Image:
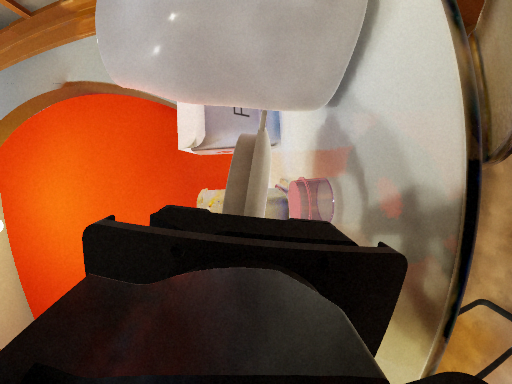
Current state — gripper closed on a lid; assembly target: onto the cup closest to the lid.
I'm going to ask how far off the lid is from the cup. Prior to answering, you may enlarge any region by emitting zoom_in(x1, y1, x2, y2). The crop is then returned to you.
zoom_in(160, 120, 340, 300)
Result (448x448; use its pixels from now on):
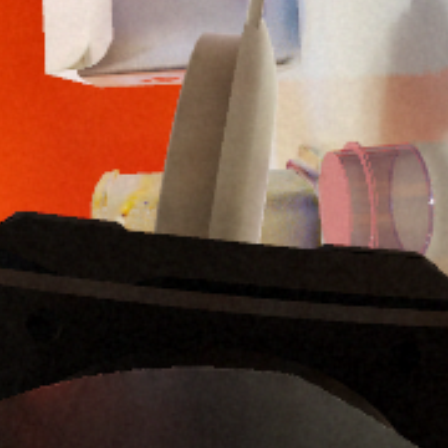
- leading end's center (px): (255, 228)
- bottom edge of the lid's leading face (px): (231, 385)
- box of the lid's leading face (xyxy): [231, 66, 280, 391]
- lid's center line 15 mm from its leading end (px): (211, 221)
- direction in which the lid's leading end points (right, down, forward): [0.99, 0.15, -0.01]
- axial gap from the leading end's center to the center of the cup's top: 28 mm
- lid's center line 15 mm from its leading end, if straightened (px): (210, 231)
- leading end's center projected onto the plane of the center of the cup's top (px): (336, 221)

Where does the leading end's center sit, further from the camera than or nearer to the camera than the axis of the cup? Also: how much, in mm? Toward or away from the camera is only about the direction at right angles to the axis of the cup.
Unclear from this view: somewhere between 11 mm nearer and 4 mm further. I'd look again from closer, or from another side.

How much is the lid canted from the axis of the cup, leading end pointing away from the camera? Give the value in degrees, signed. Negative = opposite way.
-6

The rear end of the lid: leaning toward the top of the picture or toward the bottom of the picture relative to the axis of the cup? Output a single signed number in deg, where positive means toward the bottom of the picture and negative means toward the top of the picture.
-13
